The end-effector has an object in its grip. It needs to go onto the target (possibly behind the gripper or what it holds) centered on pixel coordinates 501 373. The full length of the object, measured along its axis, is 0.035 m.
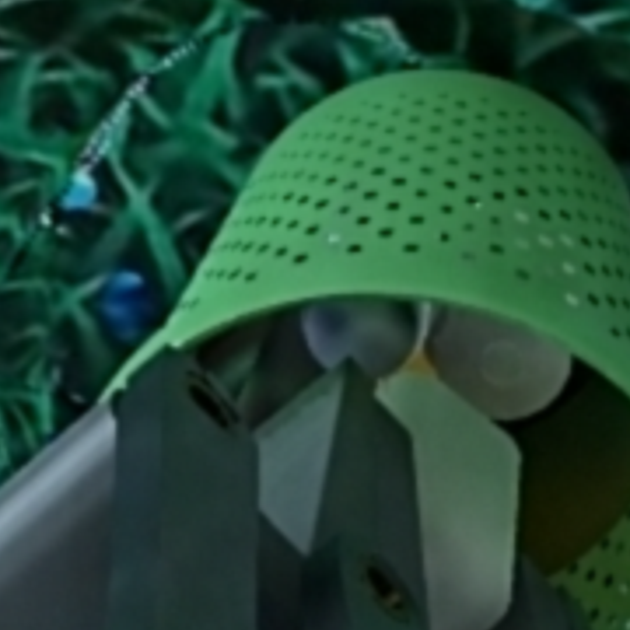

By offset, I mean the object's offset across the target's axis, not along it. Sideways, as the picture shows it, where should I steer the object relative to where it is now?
Further right
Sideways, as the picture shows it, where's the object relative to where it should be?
Too far left
